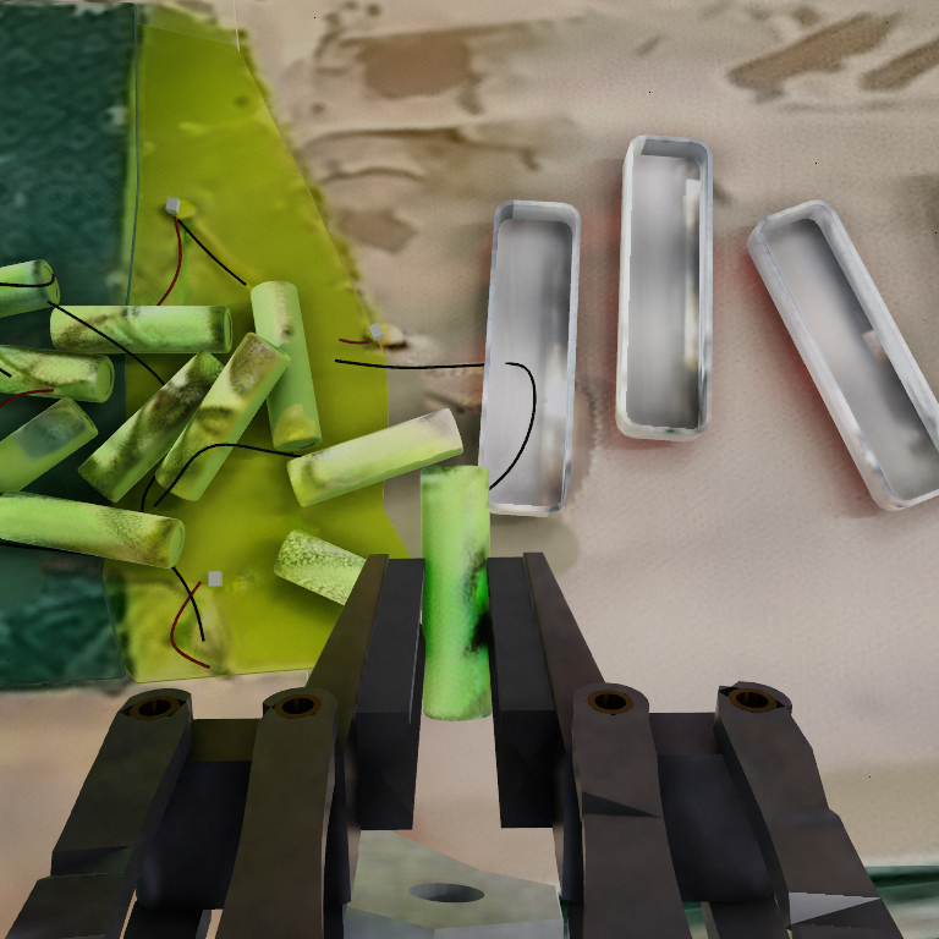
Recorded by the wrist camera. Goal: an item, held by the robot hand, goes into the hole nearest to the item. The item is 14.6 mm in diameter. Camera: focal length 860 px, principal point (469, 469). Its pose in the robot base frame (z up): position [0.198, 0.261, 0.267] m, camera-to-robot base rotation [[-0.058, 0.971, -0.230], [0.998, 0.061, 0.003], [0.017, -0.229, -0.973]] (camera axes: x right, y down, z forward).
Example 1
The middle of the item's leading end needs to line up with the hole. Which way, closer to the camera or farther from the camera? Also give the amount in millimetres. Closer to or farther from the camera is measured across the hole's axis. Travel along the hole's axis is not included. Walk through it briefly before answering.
Leading end at (458, 714), hole at (446, 892)
Gap along the axis ≈ 34.4 mm
Pushed straight in, it lands at (447, 892)
Its miss has a component of 0.3 px farther from the camera
Scale that way ≈ 1.24 px/mm
Offset = 0.3 / 1.24 = 0.2 mm
Answer: 0.2 mm closer
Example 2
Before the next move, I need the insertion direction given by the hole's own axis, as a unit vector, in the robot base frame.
[1.00, 0.00, 0.00]
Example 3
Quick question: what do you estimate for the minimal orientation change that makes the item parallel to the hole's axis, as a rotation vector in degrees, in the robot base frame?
[0, -8, -4]
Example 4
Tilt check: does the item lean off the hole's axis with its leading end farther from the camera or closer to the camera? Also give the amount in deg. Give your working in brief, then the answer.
If it were straight, the item would be seen about 87° from end-on
It's seen about 79° from end-on
Its back end leans 87 - 79 = 8° closer to the camera, so its leading end points farther from the camera
Answer: 8° farther
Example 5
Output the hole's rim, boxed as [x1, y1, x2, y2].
[408, 883, 484, 902]
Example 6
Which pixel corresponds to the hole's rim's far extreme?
(447, 883)
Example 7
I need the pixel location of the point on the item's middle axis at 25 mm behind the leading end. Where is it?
(456, 594)
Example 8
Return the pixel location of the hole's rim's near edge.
(445, 902)
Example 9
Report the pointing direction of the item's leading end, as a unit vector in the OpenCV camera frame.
[0.02, 1.00, -0.09]
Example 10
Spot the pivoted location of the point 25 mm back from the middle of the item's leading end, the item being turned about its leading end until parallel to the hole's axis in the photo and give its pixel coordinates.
(465, 595)
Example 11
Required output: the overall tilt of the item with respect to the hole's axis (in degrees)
9
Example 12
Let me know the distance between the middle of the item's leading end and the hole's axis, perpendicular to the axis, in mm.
0.3
